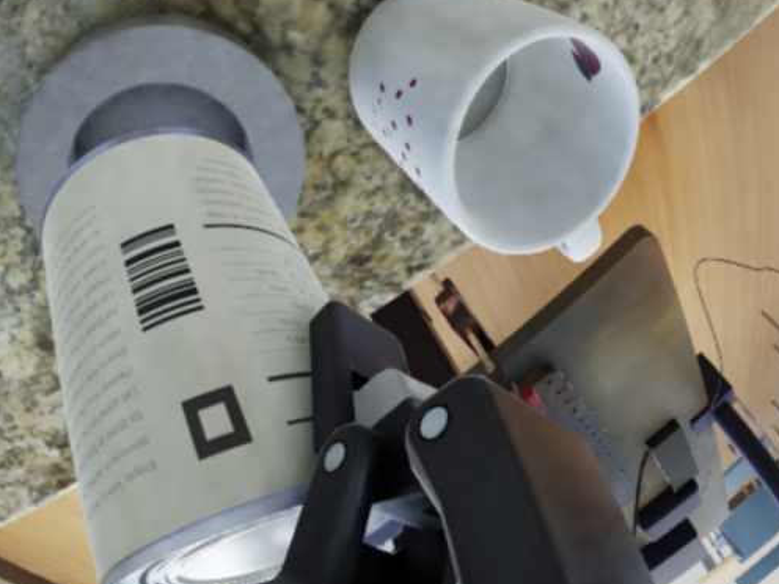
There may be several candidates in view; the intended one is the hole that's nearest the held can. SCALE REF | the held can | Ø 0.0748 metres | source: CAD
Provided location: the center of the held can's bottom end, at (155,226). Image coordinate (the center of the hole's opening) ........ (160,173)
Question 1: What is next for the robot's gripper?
Swing the held can's back end 11.0 degrees to the left and 12.2 degrees nearer to the camera, pivoting on its leading end. Shift the held can 2 mm to the right and 9 mm further from the camera. Then slide it straight in.
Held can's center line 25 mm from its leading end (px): (173,280)
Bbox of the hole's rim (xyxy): [68, 82, 253, 252]
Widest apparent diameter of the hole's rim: 186 px
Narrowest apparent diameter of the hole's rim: 169 px
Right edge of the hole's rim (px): (253,170)
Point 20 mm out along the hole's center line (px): (161,193)
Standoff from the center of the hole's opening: 62 mm
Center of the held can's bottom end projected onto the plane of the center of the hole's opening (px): (154,153)
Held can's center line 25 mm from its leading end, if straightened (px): (157,268)
